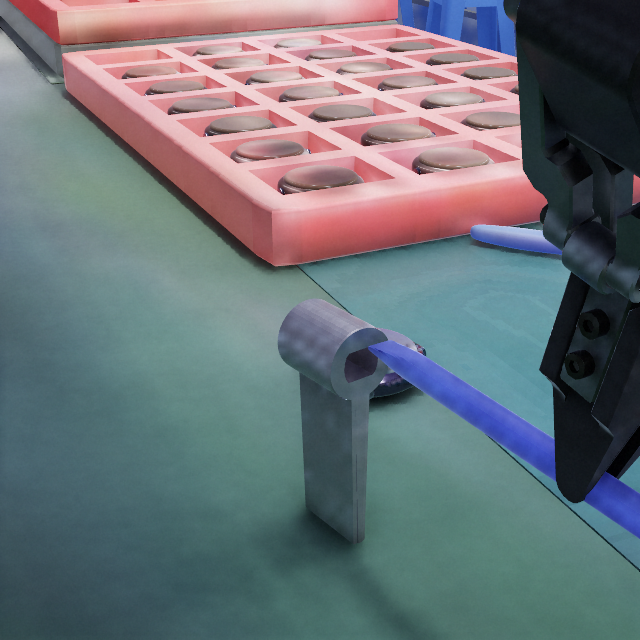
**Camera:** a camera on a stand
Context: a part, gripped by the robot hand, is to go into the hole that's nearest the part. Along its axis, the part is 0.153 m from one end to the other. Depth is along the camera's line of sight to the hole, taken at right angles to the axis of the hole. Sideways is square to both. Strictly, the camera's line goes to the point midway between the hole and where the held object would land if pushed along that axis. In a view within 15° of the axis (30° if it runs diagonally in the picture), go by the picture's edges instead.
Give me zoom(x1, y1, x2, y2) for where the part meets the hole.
zoom(320, 300, 440, 420)
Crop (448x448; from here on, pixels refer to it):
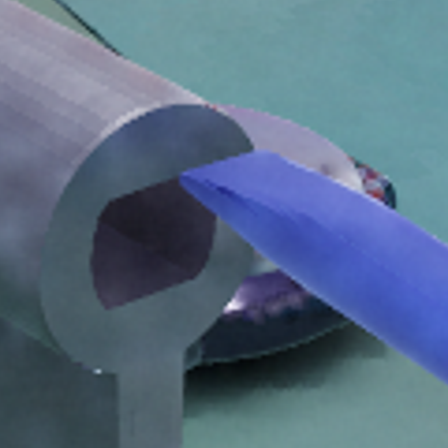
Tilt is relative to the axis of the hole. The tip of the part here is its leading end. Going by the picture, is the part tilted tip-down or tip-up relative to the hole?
tip-up
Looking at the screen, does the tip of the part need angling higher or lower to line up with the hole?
Lower
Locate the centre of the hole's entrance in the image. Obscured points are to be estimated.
[154, 239]
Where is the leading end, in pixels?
[220, 164]
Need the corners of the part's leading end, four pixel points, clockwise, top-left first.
[176, 169], [264, 144], [263, 159], [176, 184]
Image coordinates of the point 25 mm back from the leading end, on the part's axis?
[433, 304]
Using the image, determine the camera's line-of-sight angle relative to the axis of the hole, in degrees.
46°
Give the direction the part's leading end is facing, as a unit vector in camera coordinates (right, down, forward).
[-0.56, -0.38, 0.73]
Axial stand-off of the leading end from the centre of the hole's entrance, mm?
2.4 mm
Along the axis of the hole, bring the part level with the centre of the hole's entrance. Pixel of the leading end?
[200, 153]
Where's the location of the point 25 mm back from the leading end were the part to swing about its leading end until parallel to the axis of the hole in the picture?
[445, 285]
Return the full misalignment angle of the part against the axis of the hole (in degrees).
4°
